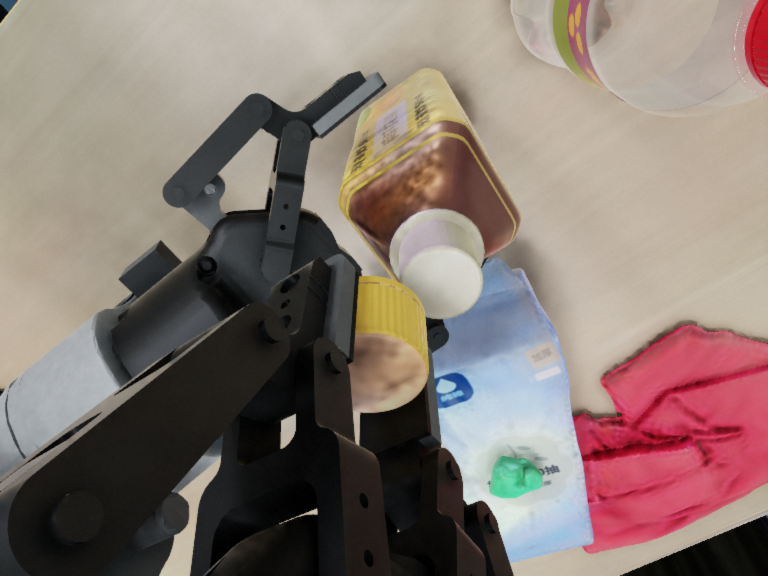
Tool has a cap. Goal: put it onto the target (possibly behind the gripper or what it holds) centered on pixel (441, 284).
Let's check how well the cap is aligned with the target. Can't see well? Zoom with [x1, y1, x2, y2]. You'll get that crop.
[140, 210, 480, 550]
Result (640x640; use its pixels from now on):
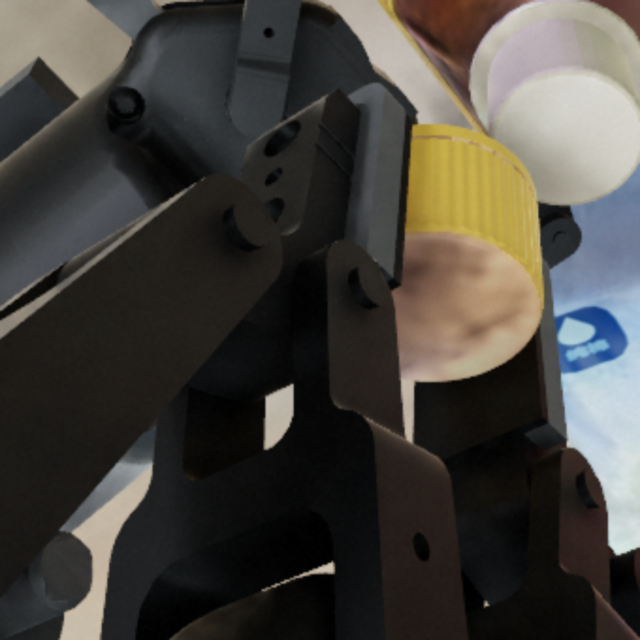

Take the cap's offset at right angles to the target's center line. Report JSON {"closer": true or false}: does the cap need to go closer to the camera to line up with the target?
{"closer": true}

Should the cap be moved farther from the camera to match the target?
No

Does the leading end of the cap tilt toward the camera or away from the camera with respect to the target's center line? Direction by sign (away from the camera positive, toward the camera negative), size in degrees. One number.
-10

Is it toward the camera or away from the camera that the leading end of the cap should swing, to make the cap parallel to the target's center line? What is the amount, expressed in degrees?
10° away
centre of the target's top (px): (567, 141)
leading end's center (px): (432, 205)
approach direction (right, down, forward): [0.02, -0.49, 0.87]
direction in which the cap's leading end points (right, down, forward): [0.00, -0.62, 0.78]
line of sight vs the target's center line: 29°
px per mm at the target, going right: 6.2
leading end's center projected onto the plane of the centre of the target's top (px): (435, 169)
